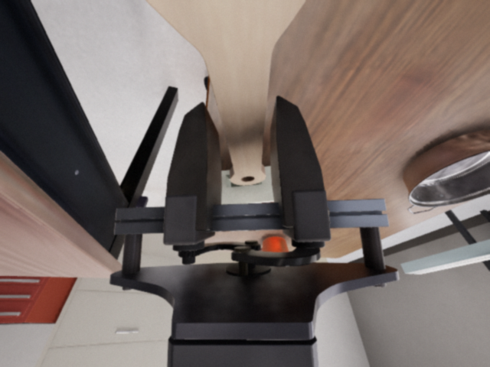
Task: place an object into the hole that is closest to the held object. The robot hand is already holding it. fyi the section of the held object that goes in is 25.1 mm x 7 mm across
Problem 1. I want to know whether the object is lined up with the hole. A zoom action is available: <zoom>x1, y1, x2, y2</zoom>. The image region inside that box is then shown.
<zoom>170, 90, 300, 220</zoom>
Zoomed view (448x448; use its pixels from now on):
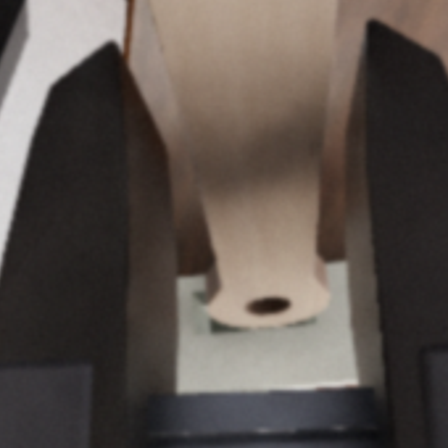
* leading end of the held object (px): (269, 312)
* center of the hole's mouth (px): (253, 307)
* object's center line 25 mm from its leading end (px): (265, 264)
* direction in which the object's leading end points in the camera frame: [0.05, 0.34, 0.94]
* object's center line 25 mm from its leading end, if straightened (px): (267, 295)
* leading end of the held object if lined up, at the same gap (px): (252, 305)
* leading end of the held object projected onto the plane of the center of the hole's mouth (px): (269, 315)
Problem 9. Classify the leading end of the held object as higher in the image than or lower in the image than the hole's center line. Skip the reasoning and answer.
lower
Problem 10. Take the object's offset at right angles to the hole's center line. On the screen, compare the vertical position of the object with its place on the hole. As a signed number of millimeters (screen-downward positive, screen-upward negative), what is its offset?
+2 mm
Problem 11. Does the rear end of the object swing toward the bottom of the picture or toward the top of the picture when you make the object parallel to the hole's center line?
down
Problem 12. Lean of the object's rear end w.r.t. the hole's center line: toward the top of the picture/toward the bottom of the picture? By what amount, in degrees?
up, 13°
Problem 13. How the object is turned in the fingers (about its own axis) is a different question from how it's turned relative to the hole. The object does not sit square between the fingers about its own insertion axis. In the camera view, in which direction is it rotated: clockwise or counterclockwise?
Counterclockwise
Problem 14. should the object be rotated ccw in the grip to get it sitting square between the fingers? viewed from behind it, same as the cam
no
